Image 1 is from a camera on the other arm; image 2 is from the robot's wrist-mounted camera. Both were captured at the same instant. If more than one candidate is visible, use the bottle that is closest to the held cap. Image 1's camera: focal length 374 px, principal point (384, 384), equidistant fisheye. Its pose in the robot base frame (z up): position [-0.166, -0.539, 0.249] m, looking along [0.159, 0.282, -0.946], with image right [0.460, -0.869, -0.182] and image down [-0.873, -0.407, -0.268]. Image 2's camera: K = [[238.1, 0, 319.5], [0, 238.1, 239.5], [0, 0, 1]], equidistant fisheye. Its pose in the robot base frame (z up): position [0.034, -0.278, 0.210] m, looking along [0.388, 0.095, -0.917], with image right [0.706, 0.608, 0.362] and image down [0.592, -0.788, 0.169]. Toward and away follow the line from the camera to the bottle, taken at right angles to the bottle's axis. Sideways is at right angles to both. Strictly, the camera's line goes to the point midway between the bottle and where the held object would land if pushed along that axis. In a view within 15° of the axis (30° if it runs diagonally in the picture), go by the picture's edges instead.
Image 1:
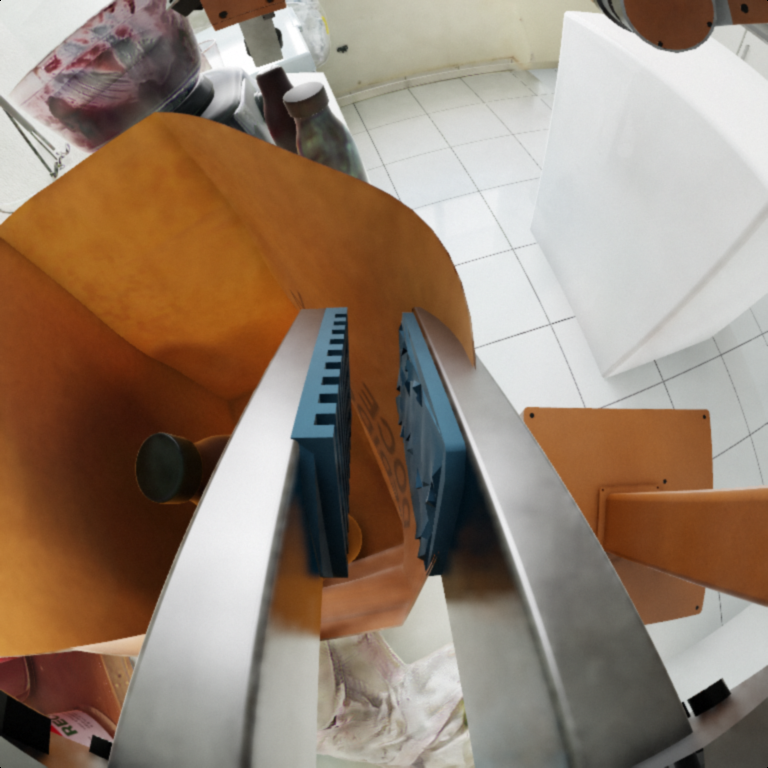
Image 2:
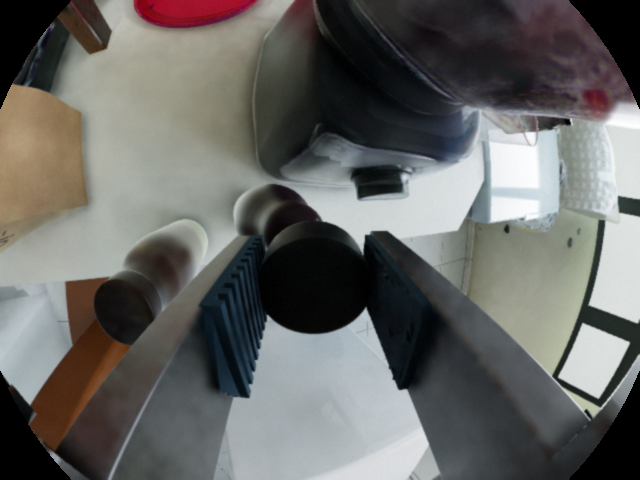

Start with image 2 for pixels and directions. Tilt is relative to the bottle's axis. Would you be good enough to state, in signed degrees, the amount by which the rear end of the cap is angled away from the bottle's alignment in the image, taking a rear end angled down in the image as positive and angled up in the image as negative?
+12.2°
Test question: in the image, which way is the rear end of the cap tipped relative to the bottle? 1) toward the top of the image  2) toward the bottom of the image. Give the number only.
2
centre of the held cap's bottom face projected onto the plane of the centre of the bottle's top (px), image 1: (274, 68)
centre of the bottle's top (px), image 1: (267, 70)
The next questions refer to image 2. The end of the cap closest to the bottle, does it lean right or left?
It leans right.
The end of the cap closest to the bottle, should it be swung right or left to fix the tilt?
It should be swung left.
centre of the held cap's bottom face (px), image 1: (264, 48)
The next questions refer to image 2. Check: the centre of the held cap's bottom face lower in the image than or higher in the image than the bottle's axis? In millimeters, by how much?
6 mm lower
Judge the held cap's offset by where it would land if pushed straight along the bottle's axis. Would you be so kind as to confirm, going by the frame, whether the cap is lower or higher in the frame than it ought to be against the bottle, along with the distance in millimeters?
Lower, 6 mm
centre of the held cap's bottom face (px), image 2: (313, 267)
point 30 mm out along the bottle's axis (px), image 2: (328, 251)
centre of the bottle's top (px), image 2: (299, 235)
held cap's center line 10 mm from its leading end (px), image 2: (314, 284)
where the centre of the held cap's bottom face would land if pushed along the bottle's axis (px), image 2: (294, 251)
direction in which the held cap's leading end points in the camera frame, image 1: [-0.10, 0.02, 0.99]
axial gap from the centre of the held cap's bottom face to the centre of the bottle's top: 23 mm
